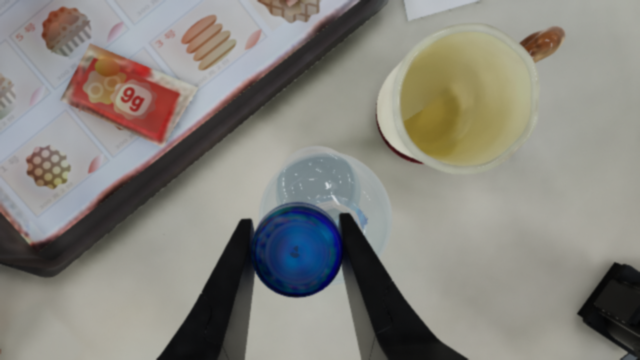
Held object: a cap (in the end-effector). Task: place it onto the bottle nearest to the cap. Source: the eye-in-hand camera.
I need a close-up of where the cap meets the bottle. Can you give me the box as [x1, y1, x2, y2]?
[190, 90, 450, 350]
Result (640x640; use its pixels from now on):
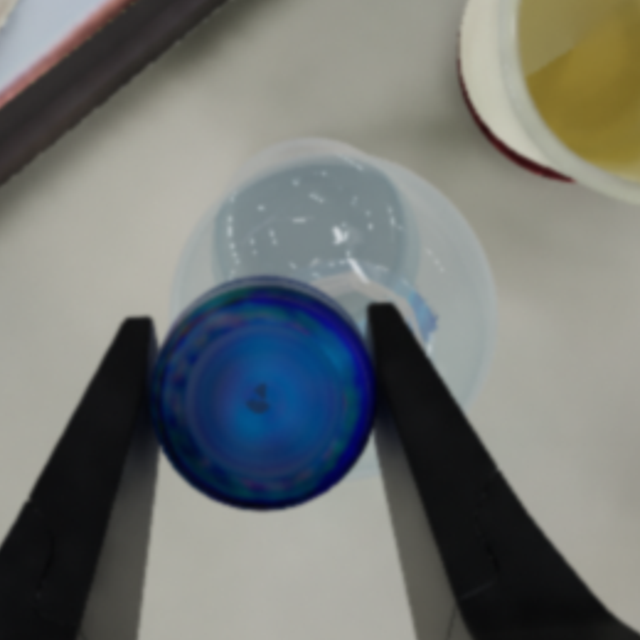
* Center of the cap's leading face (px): [264, 379]
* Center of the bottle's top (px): [347, 363]
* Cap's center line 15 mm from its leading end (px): [264, 400]
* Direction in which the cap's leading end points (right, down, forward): [-0.05, -0.04, 1.00]
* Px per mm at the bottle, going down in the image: 6.0

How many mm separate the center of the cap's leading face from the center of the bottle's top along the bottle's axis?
Hard to tell from nearly end-on: about 4 to 23 mm. A look from the side would help.
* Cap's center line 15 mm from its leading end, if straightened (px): [263, 407]
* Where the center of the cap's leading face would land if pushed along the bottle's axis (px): [265, 361]
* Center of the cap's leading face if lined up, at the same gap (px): [352, 382]

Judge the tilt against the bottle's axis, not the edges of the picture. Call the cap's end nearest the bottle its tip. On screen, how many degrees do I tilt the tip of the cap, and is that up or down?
4°, up
